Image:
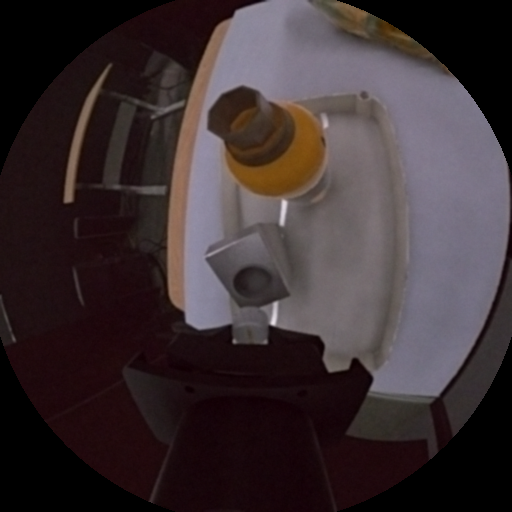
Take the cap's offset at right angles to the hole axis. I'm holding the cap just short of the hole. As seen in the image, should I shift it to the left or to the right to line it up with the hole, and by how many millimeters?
To the right, 2.4 mm
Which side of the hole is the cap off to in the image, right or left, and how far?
Left, 2.4 mm
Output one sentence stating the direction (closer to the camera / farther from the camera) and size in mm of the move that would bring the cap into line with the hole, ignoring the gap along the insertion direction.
Move it 22.8 mm closer to the camera.
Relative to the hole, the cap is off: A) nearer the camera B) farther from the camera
B
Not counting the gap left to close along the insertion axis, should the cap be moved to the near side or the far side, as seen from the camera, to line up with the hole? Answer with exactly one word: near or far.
near
